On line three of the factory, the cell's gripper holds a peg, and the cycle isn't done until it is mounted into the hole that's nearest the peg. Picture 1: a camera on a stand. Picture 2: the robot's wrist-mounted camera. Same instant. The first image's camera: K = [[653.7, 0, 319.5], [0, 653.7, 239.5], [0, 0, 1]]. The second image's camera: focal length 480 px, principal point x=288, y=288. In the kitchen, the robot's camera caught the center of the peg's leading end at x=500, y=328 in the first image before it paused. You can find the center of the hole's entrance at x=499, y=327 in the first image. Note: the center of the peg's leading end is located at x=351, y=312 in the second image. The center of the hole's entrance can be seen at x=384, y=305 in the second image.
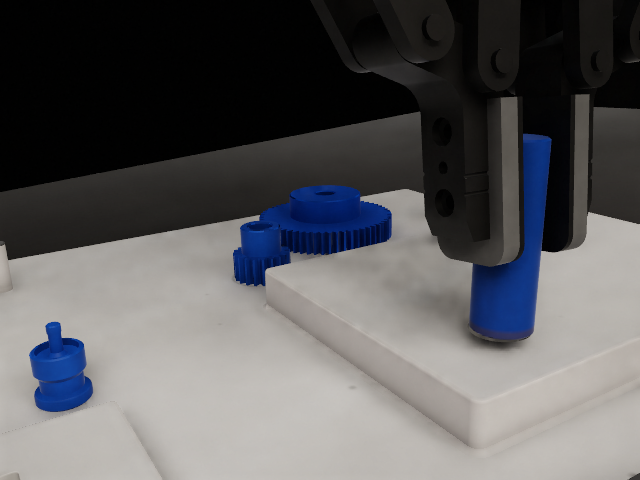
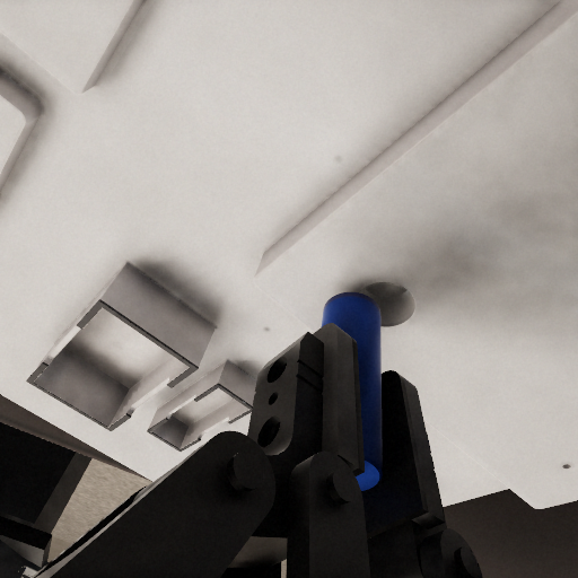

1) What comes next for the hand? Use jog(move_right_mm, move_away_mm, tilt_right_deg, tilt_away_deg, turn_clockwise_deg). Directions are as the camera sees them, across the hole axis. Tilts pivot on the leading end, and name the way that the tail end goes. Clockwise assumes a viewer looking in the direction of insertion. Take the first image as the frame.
jog(-0.4, 9.1, -1, -3, 0)
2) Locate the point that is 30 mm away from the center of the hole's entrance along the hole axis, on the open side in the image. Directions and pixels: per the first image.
x=505, y=221
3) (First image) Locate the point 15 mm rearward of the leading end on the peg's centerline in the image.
x=505, y=272
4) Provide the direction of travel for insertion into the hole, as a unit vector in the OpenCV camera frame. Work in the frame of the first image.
[0.03, 0.95, 0.30]
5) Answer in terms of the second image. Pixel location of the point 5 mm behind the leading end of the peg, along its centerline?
x=351, y=324
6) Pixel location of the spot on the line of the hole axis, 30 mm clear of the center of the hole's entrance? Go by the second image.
x=380, y=387
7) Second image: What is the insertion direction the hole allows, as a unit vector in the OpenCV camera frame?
[0.18, -0.63, 0.75]
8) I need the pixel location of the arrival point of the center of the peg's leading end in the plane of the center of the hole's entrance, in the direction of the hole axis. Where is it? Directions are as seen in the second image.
x=352, y=302
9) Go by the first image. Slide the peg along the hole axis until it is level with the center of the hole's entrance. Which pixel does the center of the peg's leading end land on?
x=500, y=342
